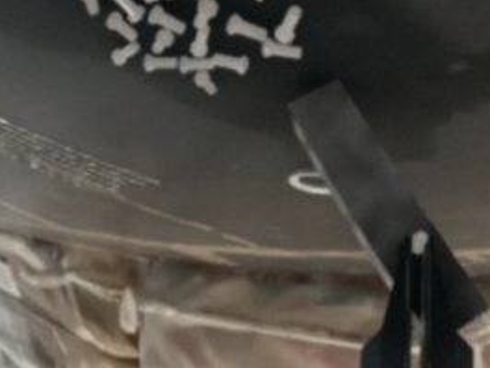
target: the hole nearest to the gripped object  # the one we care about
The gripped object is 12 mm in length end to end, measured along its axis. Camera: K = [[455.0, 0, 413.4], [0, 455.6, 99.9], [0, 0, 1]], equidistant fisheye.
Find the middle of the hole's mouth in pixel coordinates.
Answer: [407, 250]

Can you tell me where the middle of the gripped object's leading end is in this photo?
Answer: [417, 244]

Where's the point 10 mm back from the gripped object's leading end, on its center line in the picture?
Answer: [420, 238]

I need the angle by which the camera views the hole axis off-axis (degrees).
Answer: 11

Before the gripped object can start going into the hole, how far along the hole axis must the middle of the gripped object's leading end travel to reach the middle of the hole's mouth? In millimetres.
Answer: Can't tell exactly from nearly end-on: probably 0 to 9 mm. A side view would help.

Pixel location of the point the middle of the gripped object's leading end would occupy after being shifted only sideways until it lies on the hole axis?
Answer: [408, 248]

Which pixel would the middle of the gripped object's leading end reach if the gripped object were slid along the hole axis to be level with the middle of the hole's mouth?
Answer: [415, 246]

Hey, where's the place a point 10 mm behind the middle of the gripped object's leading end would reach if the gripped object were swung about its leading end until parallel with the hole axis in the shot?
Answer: [421, 238]

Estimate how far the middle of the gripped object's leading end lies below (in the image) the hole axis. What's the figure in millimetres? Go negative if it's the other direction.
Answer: -1.1

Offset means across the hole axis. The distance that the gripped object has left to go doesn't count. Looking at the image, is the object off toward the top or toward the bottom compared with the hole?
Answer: It's off toward the top of the image.

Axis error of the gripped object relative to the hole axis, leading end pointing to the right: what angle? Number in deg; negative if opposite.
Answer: 1

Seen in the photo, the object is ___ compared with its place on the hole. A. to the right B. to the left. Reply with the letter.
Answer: A

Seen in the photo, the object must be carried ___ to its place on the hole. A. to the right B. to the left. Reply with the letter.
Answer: B

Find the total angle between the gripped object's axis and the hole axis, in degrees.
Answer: 1
